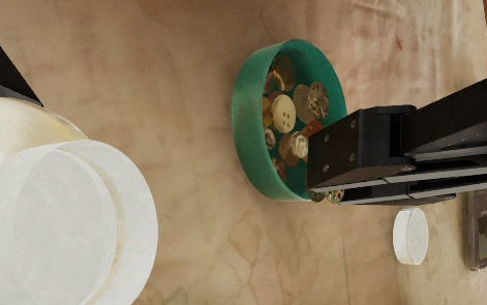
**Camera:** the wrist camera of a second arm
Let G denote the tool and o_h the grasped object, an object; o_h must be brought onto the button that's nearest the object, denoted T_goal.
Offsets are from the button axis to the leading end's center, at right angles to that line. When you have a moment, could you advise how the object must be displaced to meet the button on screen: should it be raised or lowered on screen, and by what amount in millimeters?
Raised, 5 mm
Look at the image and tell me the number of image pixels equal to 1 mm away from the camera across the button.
1.1
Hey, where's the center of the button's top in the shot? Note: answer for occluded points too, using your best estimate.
(277, 174)
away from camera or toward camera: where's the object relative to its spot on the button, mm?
toward camera, 9 mm
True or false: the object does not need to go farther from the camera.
False
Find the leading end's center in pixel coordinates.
(316, 181)
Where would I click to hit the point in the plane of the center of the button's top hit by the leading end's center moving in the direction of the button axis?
(267, 185)
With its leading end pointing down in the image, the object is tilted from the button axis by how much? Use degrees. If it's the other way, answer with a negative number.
-4
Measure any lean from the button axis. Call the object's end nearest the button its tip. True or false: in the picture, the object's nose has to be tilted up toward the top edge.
False
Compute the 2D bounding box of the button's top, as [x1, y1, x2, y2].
[267, 157, 286, 191]
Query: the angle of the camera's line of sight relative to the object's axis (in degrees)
57°
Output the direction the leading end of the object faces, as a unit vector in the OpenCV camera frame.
[-0.80, -0.07, 0.59]
